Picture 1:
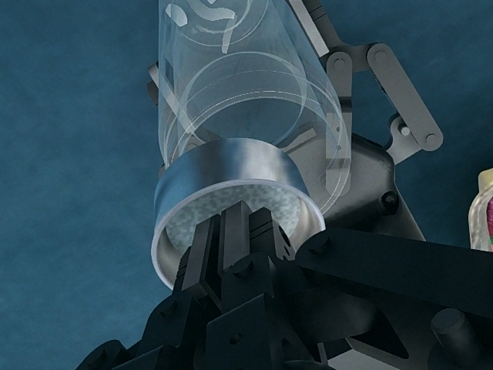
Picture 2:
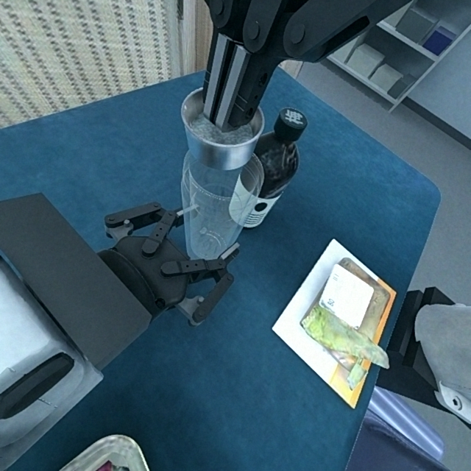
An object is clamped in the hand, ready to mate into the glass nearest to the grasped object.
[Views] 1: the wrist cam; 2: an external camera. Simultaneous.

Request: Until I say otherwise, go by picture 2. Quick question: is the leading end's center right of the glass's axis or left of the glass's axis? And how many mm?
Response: 6.3 mm left

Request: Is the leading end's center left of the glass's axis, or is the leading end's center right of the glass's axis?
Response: left

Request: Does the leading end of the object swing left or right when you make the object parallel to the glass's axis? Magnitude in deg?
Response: 3° left

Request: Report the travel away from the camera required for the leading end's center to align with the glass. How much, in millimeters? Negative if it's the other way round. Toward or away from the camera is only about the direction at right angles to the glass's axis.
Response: -10.0

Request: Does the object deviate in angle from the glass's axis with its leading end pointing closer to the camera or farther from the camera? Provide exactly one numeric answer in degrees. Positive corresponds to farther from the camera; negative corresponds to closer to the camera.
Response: 5
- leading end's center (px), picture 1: [229, 199]
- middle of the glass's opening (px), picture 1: [261, 172]
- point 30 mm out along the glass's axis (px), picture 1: [275, 229]
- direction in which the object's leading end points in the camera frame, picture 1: [-0.17, -0.64, 0.75]
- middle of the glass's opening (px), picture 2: [225, 166]
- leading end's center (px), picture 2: [221, 143]
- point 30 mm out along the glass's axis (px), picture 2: [233, 130]
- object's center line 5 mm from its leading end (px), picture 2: [222, 137]
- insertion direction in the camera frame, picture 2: [-0.21, 0.40, 0.89]
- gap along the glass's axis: 11.3 mm
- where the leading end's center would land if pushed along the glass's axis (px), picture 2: [219, 155]
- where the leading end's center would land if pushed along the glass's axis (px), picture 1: [226, 178]
